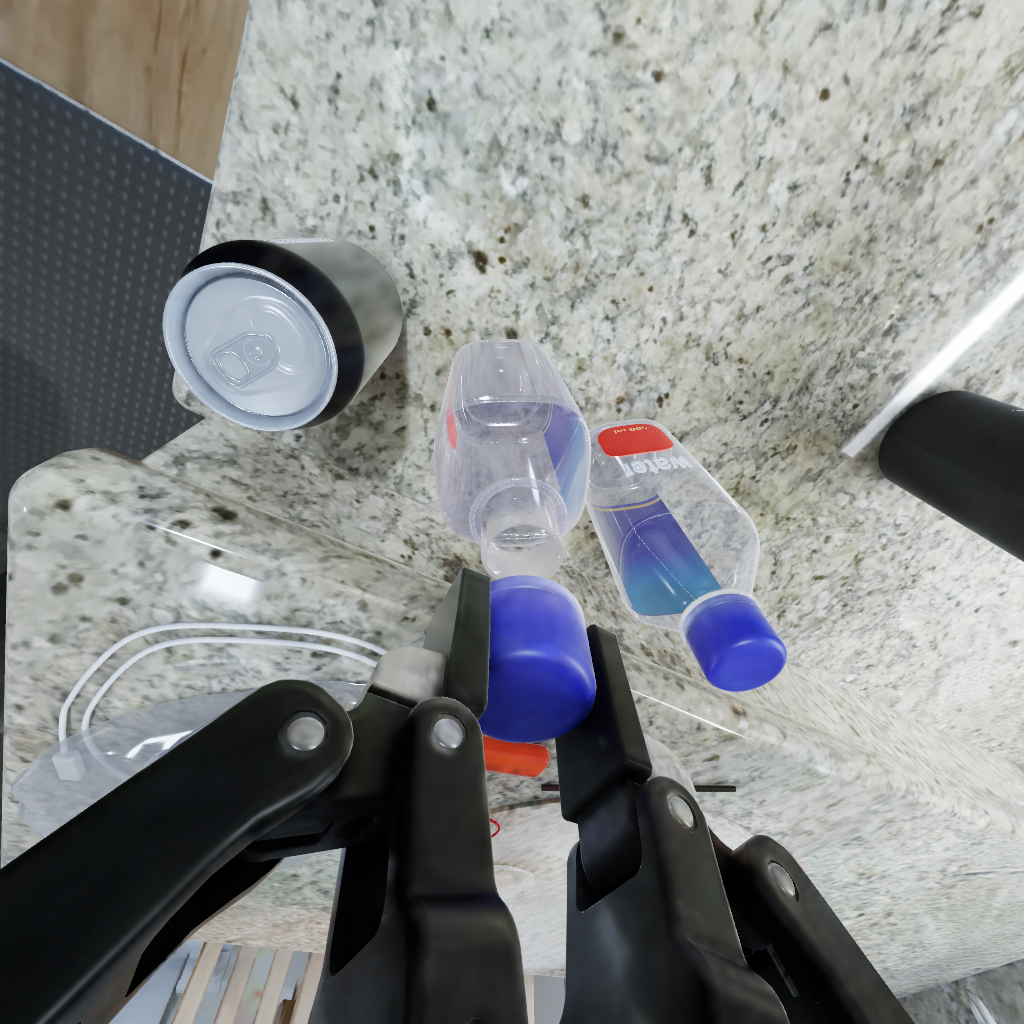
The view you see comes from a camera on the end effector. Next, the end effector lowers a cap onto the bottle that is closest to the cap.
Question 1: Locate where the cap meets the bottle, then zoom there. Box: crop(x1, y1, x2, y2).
crop(370, 450, 660, 740)
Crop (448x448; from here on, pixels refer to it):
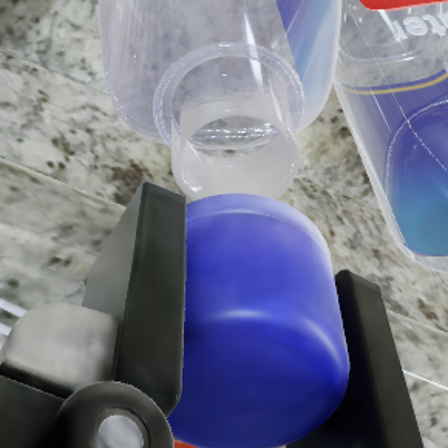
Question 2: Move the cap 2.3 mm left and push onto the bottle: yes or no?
No. That move goes the wrong way. Swing the cap's rear end 3° right and 3° farther from the camera, pivoting on its leading end. Move the cap 2.3 mm right. Then slide it straight on.
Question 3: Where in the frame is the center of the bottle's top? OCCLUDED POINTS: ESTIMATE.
(236, 162)
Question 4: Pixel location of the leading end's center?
(235, 268)
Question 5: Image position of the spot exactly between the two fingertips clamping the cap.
(232, 269)
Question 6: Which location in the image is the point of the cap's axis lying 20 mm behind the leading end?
(239, 371)
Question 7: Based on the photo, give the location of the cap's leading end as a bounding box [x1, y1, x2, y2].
[140, 192, 329, 335]
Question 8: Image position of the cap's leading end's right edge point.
(330, 260)
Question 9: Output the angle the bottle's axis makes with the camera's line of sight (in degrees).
37°
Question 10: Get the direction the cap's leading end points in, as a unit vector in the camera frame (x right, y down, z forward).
[-0.01, -0.48, 0.88]
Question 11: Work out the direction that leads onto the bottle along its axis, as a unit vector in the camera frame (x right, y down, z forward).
[-0.06, -0.52, 0.85]
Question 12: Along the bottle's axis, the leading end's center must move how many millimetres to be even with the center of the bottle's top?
27.3 mm
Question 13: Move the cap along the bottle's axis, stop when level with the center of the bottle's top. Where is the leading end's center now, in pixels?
(224, 165)
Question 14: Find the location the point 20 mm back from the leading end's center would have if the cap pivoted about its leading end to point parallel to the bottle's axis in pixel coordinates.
(246, 375)
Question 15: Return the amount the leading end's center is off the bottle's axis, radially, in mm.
2.3 mm
